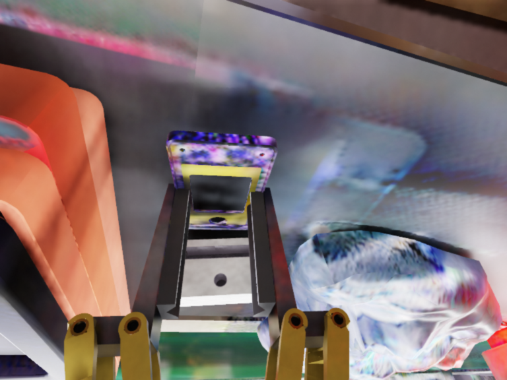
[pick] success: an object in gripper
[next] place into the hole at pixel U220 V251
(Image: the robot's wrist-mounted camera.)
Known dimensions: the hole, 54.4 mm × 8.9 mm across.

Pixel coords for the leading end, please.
[217, 226]

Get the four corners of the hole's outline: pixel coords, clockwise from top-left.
[184, 247], [256, 244], [256, 256], [183, 259]

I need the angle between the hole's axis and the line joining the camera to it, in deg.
19°

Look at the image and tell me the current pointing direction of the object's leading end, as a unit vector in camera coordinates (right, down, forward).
[-0.14, 0.50, 0.85]

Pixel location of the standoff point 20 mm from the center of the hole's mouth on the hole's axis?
[219, 242]

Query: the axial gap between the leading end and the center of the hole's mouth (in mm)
1.7 mm

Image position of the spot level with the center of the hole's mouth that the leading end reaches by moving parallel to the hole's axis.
[217, 227]

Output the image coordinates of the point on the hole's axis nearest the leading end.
[220, 251]

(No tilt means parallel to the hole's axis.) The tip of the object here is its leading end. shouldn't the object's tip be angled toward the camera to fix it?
yes

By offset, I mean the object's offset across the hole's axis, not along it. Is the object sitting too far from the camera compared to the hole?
Yes

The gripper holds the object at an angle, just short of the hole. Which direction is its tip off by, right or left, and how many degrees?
Left, 4 degrees

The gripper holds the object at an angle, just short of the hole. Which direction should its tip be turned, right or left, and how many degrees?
Right, 4 degrees
